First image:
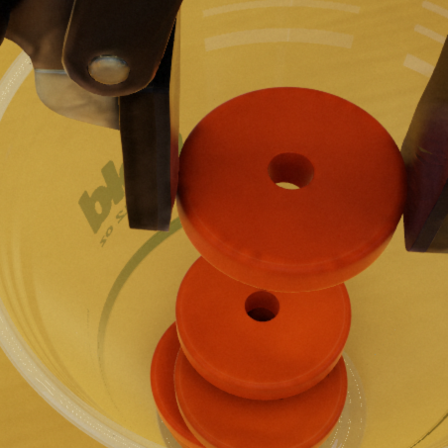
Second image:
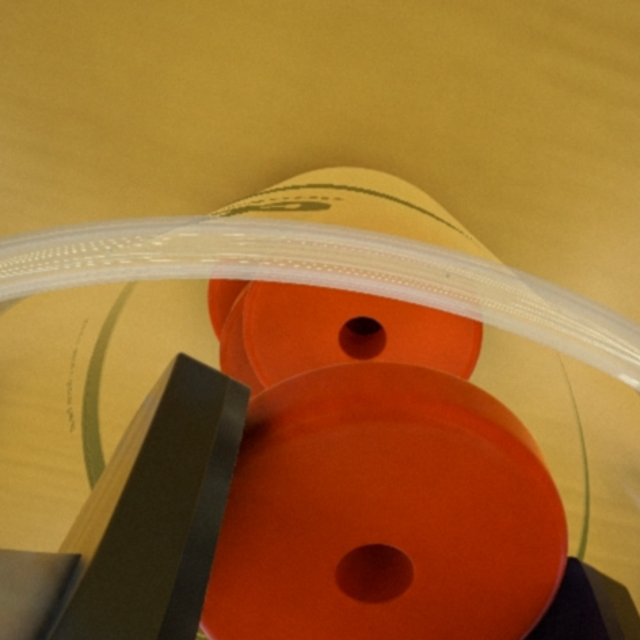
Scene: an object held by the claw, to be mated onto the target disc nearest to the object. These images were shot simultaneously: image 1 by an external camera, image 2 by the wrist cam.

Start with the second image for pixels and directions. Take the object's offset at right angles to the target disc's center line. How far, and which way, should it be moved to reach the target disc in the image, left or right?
2.5 mm left

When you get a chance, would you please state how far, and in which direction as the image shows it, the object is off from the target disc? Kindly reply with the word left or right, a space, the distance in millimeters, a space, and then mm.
right 2.5 mm

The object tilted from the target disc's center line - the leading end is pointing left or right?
left

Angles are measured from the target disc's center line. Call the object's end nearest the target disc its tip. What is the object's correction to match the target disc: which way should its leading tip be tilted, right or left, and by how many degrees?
Right, 4 degrees
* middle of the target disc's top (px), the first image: (262, 305)
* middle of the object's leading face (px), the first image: (284, 200)
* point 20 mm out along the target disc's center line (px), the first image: (266, 264)
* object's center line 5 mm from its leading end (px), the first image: (287, 184)
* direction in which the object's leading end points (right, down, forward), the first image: [0.10, 0.47, 0.87]
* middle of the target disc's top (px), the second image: (362, 339)
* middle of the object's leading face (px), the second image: (371, 512)
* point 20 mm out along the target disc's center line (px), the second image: (356, 405)
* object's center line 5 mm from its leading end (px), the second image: (373, 545)
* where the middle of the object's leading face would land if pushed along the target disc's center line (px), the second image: (378, 339)
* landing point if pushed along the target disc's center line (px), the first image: (272, 300)
